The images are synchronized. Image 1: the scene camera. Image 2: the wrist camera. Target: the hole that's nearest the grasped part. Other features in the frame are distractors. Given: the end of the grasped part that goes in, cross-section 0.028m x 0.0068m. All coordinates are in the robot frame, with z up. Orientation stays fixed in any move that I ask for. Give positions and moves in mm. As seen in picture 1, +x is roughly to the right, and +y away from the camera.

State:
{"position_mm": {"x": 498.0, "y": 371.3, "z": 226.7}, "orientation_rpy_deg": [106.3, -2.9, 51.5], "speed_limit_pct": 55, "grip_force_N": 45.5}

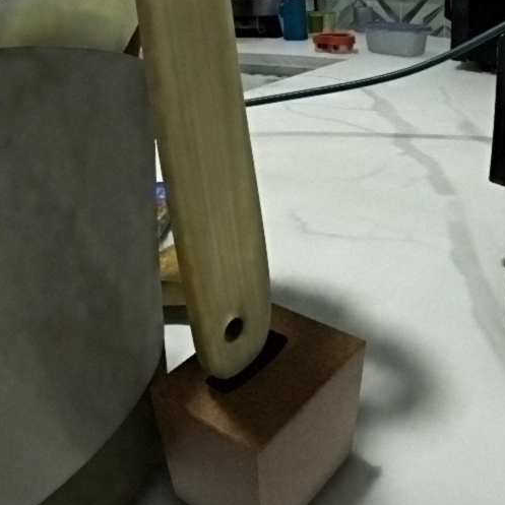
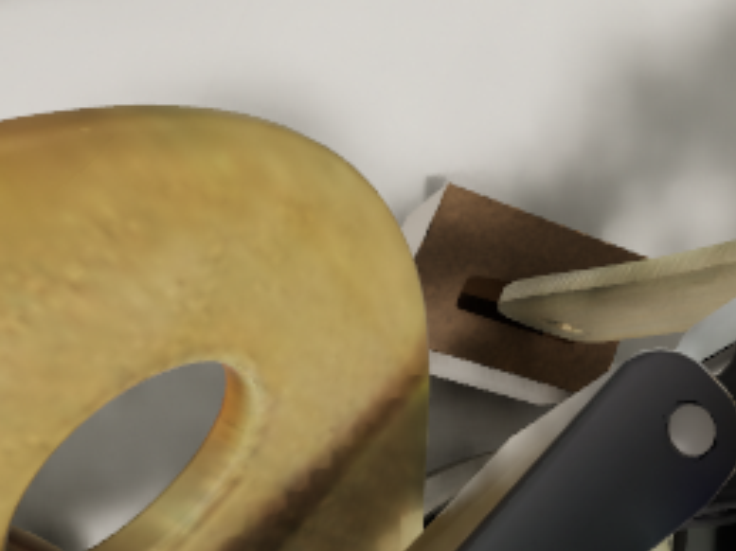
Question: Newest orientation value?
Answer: [106.3, -2.9, 51.5]
